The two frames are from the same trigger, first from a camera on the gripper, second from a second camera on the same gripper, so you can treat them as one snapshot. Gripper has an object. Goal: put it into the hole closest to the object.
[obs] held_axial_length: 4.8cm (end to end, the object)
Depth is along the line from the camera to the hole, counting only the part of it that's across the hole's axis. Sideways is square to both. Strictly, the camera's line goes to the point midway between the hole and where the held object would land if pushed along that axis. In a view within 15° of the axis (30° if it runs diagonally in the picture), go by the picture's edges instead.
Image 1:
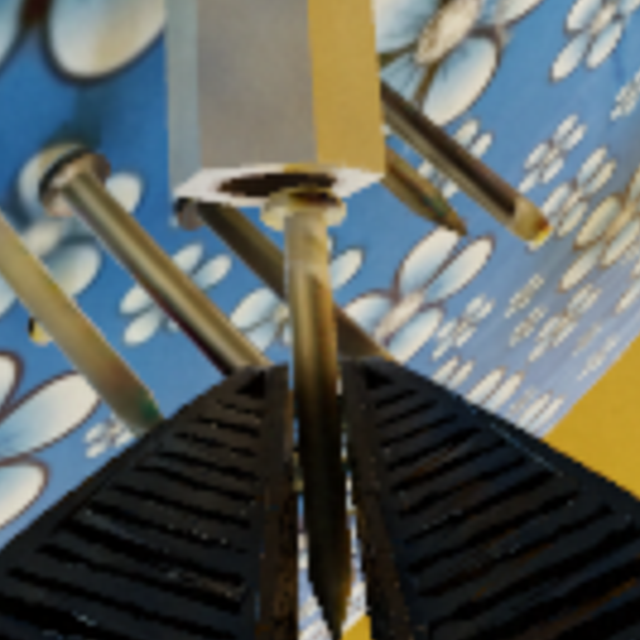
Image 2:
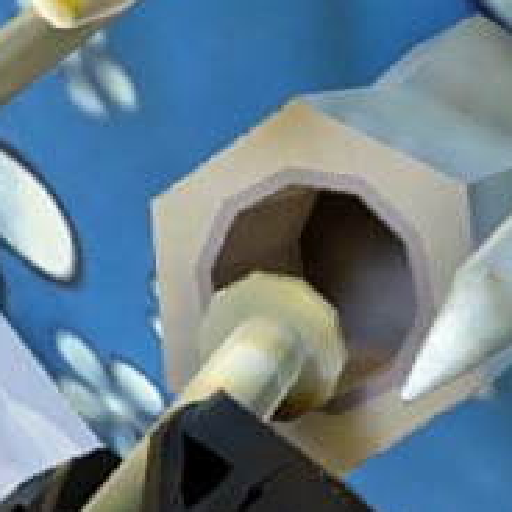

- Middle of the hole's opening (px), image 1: (276, 185)
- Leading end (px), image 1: (302, 193)
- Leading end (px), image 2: (279, 335)
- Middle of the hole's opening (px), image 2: (312, 290)
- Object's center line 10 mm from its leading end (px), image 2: (237, 390)
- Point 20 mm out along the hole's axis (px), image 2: (199, 342)
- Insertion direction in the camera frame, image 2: [0.36, 0.02, 0.93]
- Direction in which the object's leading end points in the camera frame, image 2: [0.29, -0.13, 0.95]
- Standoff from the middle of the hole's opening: 1.3 mm
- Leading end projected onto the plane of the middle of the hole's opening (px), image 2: (286, 332)
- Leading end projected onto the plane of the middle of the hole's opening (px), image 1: (301, 181)

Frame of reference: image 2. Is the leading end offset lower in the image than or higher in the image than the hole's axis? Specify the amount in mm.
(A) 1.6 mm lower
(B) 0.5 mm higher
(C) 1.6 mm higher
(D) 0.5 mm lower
A

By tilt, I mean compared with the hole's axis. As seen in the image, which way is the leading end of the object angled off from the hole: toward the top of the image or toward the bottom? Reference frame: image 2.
top

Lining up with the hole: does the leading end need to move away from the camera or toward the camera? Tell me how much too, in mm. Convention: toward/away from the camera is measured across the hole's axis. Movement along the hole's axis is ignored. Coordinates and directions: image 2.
2.7 mm toward

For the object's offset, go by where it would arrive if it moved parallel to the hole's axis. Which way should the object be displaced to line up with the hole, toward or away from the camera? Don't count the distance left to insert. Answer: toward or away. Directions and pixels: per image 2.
toward
